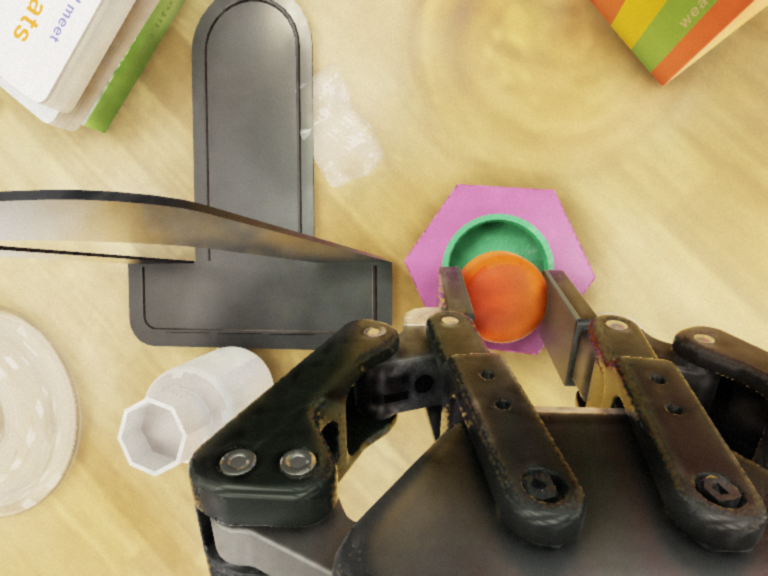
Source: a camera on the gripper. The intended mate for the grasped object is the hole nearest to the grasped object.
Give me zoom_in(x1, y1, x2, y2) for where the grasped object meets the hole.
zoom_in(380, 190, 610, 420)
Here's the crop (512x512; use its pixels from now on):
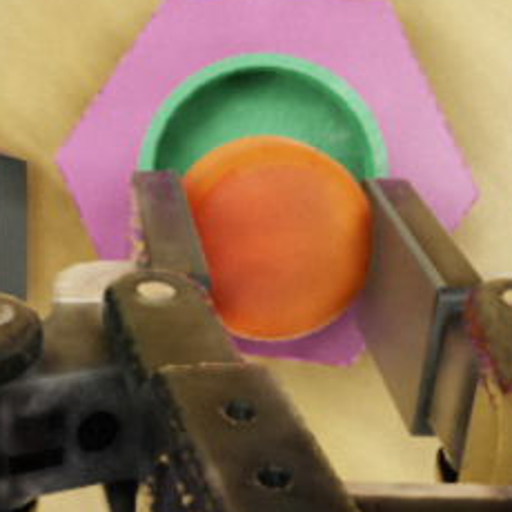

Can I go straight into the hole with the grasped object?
No. Tilt the grasped object's rear end 9.8° to the left and 10.1° toward the top of the picture, pivoting on its leading end. Move the grasped object 8.2 mm toward the top of the picture. Then push it straight in.

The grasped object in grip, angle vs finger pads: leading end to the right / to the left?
Left

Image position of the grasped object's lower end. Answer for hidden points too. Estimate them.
[259, 229]

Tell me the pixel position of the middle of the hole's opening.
[260, 175]

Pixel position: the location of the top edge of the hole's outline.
[261, 65]

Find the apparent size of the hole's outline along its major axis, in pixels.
224 px

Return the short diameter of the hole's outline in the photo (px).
217 px

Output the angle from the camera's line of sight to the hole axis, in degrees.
3.0°

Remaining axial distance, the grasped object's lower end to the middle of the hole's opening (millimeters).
Can't tell exactly when looking along the axis: about 0 to 16 mm. A side view would help.

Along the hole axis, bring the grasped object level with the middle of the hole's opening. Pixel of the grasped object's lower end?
[256, 226]

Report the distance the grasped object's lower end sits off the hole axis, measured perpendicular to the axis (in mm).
8.3 mm
